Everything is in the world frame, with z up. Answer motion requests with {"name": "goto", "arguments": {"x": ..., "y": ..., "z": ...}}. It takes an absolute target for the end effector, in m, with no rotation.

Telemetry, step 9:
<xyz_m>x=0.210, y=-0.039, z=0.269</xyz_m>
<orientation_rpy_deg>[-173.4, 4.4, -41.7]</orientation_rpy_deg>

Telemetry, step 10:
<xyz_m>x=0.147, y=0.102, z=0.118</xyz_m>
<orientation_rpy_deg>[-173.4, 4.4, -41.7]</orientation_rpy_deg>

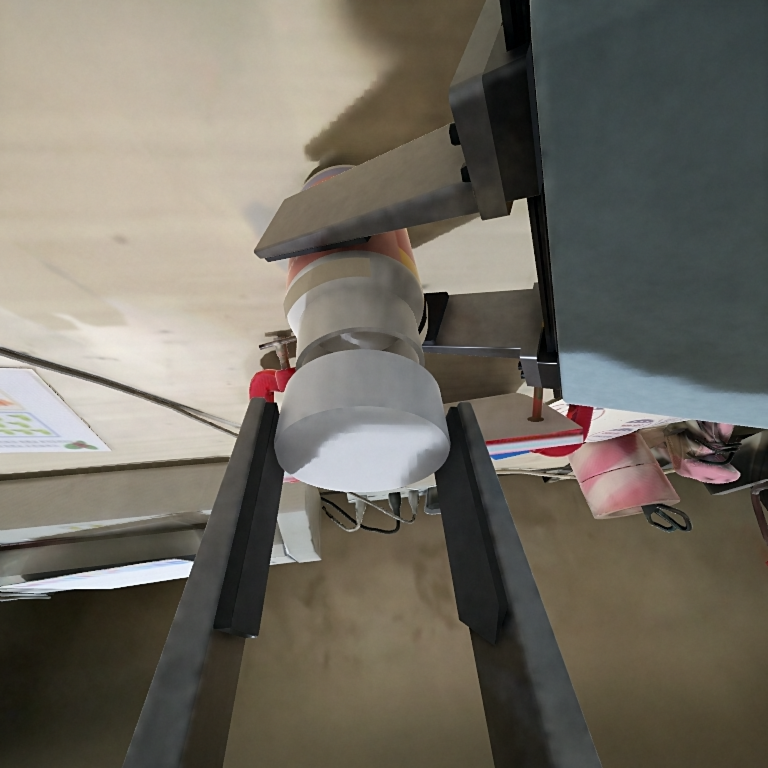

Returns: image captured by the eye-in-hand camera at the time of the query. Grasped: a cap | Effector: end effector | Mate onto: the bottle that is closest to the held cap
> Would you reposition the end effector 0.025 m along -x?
{"name": "goto", "arguments": {"x": 0.122, "y": 0.102, "z": 0.118}}
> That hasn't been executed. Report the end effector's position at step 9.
x=0.210, y=-0.039, z=0.269
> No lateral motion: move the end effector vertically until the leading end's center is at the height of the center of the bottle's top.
{"name": "goto", "arguments": {"x": 0.147, "y": 0.102, "z": 0.104}}
